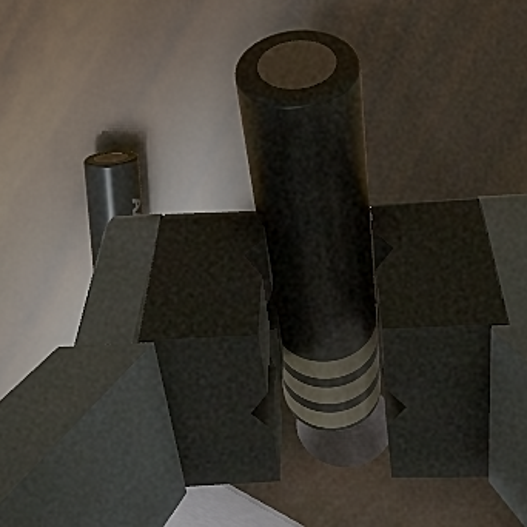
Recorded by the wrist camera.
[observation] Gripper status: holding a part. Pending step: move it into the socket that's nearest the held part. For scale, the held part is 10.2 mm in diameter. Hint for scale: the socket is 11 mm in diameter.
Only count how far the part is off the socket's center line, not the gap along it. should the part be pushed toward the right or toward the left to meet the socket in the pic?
toward the right
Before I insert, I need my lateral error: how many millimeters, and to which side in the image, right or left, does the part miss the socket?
1.1 mm, left
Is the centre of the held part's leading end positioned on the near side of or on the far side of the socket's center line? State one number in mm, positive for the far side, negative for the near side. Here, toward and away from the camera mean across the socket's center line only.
-2.8
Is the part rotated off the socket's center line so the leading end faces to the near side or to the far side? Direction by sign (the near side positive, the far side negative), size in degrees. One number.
0
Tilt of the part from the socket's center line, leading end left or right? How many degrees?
right, 1°
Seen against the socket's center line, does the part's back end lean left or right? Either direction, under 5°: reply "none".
none
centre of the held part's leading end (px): (333, 395)
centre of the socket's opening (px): (344, 422)
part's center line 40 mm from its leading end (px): (301, 106)
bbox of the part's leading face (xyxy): [285, 355, 381, 439]
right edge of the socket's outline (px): (393, 419)
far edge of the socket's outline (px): (341, 380)
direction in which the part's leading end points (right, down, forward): [0.11, 0.81, 0.57]
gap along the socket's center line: 9.0 mm
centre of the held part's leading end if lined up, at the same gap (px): (341, 373)
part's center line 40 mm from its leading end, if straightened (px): (311, 105)
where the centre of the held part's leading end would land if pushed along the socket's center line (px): (336, 444)
